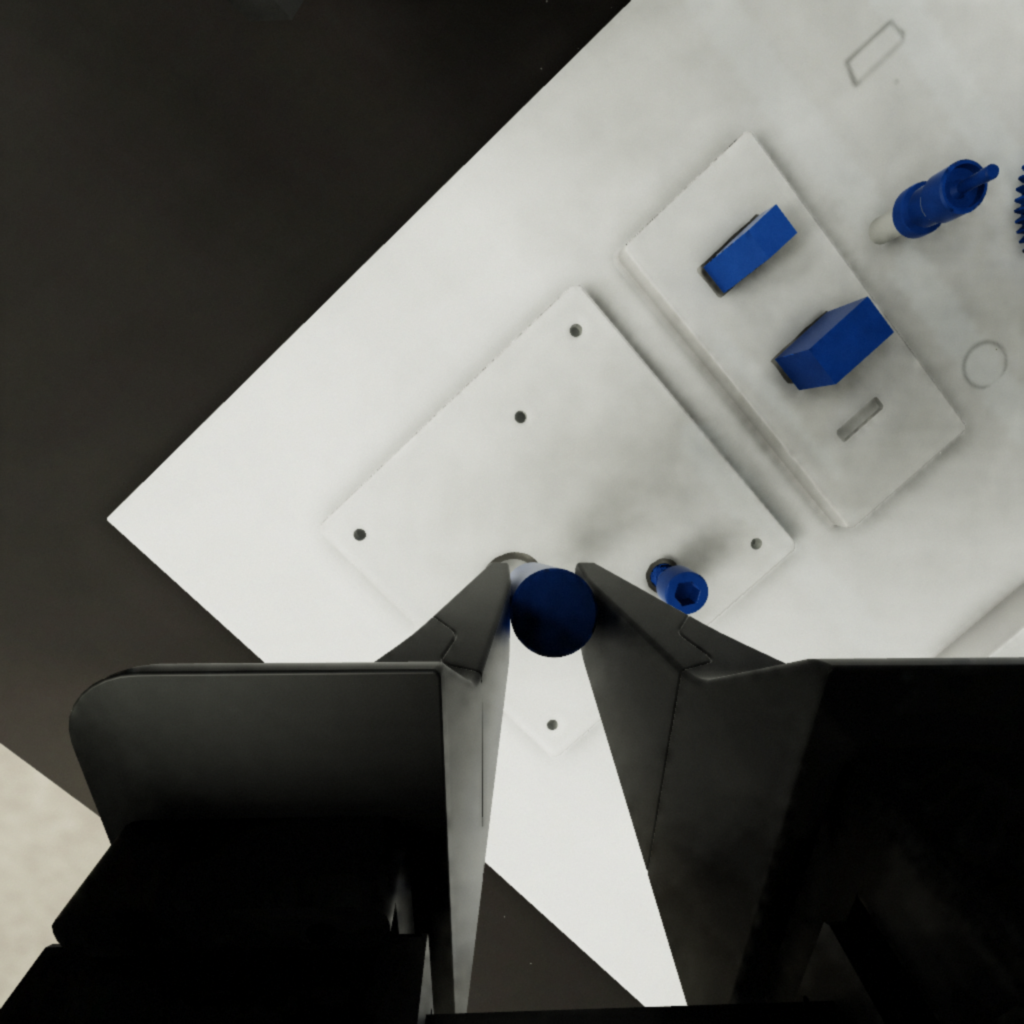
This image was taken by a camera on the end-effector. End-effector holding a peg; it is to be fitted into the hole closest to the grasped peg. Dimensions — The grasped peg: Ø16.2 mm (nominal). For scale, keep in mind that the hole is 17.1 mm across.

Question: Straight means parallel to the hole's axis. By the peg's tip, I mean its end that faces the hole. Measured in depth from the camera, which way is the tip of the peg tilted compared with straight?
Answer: Away from the camera

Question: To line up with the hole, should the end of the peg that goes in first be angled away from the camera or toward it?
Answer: toward

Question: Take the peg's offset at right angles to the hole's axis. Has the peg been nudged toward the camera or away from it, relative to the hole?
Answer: Toward it

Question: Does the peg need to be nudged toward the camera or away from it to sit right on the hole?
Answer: Away from it

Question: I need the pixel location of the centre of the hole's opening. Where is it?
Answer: [513, 585]

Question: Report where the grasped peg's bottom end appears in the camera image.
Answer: [532, 590]

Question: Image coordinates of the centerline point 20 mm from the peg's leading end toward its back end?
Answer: [539, 597]

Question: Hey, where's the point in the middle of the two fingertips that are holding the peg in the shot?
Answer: [535, 584]

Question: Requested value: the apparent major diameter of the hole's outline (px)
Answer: 53

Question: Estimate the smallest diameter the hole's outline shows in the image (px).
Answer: 51

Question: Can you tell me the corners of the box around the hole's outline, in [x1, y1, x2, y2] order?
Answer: [487, 559, 539, 610]

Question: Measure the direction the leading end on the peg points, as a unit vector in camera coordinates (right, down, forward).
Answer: [-0.04, 0.08, 1.00]

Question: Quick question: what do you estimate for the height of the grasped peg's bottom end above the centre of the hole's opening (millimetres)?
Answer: 18.5

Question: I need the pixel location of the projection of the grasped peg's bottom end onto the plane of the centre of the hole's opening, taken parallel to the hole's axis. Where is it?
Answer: [527, 573]

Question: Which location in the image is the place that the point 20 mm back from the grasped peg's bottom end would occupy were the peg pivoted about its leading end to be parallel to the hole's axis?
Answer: [540, 616]

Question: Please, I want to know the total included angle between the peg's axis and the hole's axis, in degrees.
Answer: 13
